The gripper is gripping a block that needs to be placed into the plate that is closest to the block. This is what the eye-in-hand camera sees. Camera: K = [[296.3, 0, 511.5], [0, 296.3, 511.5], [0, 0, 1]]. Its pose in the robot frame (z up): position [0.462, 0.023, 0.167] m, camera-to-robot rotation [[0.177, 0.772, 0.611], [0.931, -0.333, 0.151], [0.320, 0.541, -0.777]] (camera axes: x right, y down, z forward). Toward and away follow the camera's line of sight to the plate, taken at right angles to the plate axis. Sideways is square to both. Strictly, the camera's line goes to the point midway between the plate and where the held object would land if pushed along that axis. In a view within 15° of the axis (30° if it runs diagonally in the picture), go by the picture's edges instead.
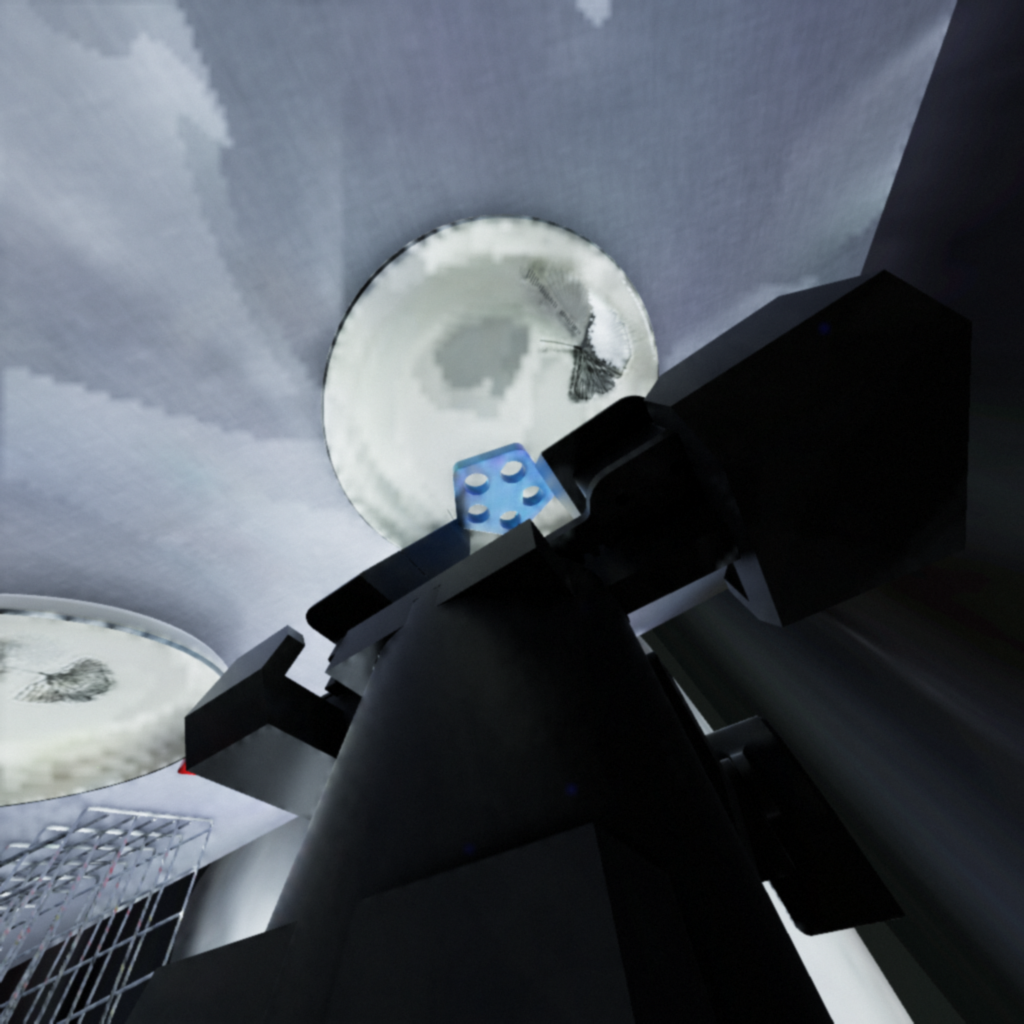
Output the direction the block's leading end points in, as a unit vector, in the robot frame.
[-0.02, 0.15, -0.99]
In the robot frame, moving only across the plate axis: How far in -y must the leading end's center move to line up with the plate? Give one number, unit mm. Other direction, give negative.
-16.4
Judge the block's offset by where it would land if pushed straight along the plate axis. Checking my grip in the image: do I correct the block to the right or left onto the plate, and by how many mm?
Right, 20.7 mm
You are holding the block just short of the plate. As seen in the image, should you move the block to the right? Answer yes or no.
Yes
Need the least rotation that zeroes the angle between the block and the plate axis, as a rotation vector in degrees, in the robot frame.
[-9, -1, 0]
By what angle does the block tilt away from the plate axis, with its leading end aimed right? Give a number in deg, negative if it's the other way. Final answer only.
8
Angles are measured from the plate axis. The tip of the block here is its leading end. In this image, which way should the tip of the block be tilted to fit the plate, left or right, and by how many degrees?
Left, 8 degrees
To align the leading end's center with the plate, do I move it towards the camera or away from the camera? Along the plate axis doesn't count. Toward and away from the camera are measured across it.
towards
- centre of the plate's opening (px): [515, 445]
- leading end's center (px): [499, 489]
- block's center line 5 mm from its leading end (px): [501, 495]
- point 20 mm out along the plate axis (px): [529, 461]
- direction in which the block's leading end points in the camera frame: [-0.18, -0.60, 0.78]
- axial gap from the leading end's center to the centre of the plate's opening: 12.4 mm
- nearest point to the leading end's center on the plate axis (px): [523, 454]
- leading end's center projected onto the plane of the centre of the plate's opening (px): [493, 479]
